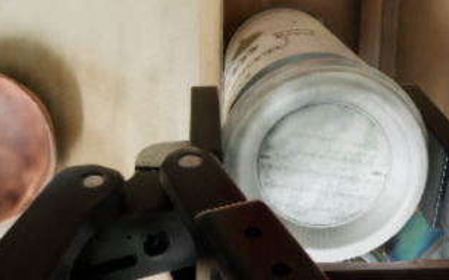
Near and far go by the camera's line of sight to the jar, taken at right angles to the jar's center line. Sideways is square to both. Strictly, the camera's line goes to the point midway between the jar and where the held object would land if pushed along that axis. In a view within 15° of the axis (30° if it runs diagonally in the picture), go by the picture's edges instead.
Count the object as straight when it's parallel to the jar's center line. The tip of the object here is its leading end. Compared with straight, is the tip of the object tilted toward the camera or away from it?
The tip is tilted 4° toward the camera.
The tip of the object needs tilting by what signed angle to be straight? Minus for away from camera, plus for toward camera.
-4°
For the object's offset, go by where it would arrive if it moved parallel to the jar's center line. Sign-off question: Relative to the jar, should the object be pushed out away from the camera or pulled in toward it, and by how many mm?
Out away from the camera, 2.1 mm
